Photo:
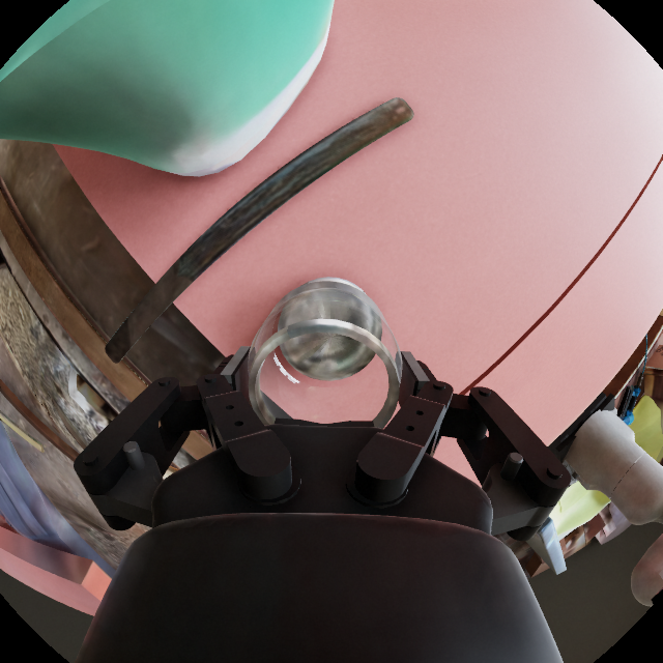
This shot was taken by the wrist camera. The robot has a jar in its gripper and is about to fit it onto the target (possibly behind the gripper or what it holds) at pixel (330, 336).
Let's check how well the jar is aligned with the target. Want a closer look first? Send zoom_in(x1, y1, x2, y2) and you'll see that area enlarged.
zoom_in(270, 250, 460, 440)
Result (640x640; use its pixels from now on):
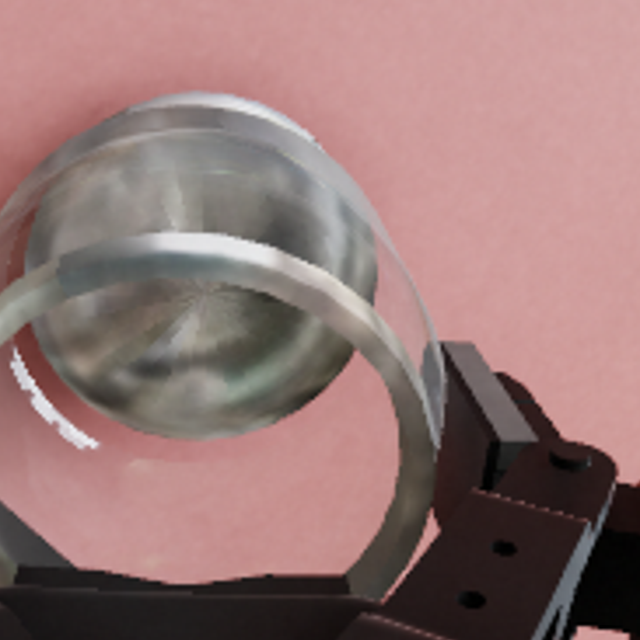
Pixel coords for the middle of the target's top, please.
(203, 292)
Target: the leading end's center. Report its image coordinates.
(189, 305)
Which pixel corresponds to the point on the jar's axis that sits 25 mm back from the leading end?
(186, 364)
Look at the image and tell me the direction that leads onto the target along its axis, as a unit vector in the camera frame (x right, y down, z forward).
[-0.07, -0.32, 0.94]
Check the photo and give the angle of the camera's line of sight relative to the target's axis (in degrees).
20
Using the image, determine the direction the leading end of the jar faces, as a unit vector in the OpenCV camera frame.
[0.01, -0.35, 0.94]
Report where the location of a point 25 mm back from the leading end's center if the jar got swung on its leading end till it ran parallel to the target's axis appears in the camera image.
(197, 360)
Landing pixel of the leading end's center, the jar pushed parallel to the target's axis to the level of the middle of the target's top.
(187, 293)
